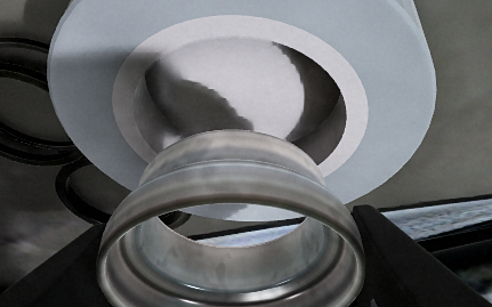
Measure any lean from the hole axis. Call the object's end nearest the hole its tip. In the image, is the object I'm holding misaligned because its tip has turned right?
No
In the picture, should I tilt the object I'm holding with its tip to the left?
No
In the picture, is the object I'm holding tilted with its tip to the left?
Yes
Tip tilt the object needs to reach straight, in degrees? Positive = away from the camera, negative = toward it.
-6°
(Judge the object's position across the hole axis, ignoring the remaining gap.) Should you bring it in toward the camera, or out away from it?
In toward the camera
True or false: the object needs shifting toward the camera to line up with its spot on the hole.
True
